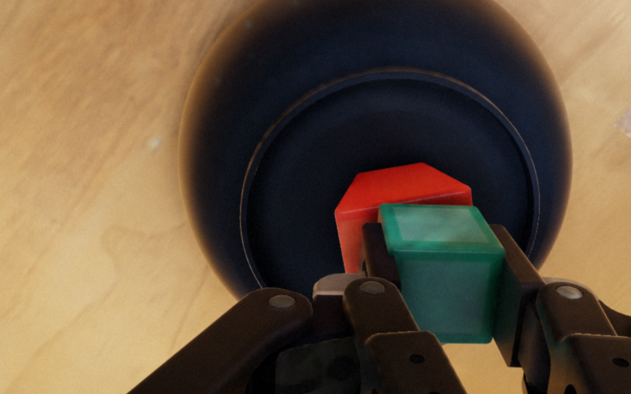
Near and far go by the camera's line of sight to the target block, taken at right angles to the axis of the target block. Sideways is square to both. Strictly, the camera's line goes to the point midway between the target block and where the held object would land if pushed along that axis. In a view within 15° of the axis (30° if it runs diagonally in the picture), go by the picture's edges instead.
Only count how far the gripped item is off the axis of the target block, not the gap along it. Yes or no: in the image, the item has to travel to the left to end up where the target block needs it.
Yes
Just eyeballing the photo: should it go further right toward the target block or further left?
It should go further left.
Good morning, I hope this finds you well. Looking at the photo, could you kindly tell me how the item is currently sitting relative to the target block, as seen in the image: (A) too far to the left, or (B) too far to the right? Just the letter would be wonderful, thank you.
B
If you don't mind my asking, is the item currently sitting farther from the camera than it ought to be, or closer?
closer
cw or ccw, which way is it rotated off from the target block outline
cw
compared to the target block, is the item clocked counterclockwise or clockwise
clockwise
